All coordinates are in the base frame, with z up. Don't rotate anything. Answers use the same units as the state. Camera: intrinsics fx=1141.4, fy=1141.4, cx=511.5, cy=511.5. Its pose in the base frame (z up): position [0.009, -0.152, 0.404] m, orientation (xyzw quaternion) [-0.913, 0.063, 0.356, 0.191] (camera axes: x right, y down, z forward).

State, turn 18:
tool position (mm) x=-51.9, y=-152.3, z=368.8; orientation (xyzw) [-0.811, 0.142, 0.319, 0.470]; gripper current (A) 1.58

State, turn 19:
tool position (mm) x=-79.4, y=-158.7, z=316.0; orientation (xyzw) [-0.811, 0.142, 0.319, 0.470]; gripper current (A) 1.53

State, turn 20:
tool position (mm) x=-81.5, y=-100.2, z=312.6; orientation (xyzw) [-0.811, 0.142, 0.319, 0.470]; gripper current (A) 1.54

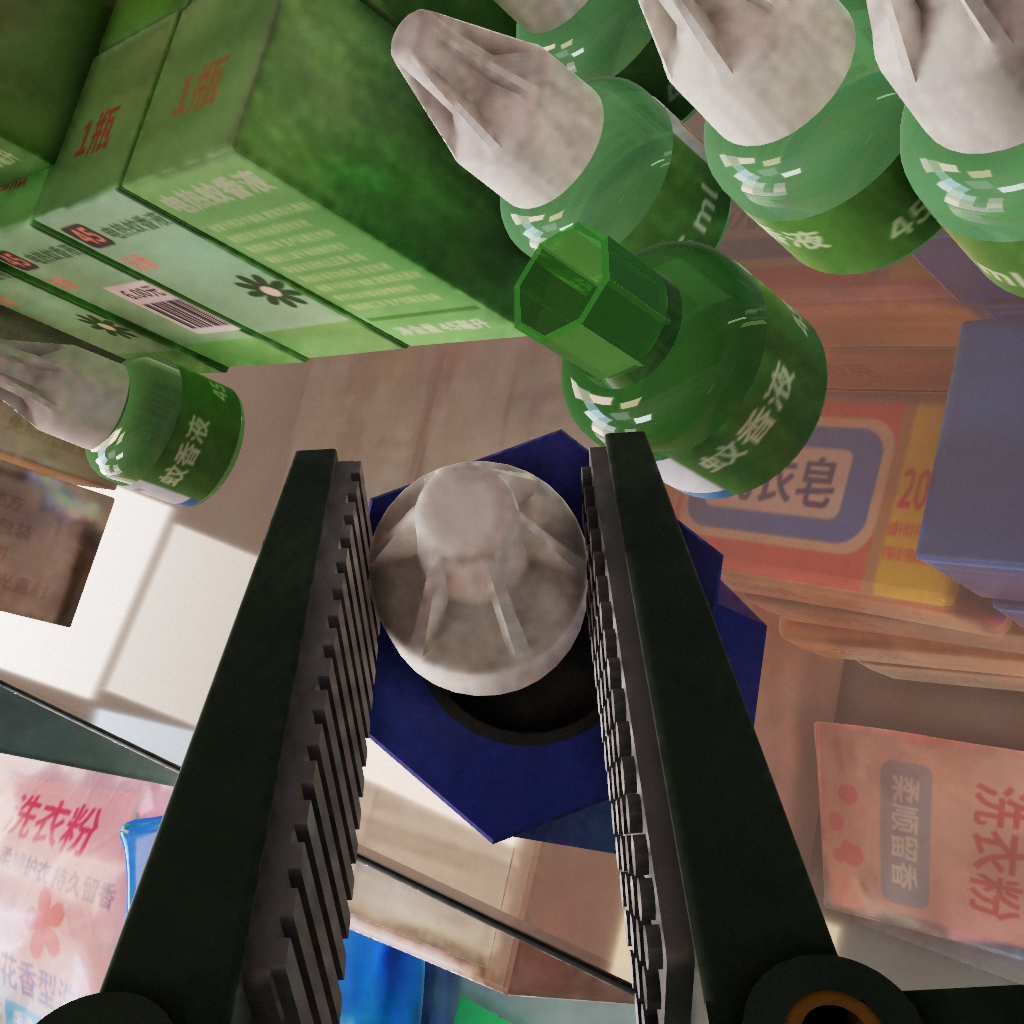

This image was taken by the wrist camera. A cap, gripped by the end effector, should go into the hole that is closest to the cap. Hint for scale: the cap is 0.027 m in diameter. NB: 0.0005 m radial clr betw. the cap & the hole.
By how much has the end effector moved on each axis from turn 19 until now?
x=-2.1, y=58.5, z=-3.4
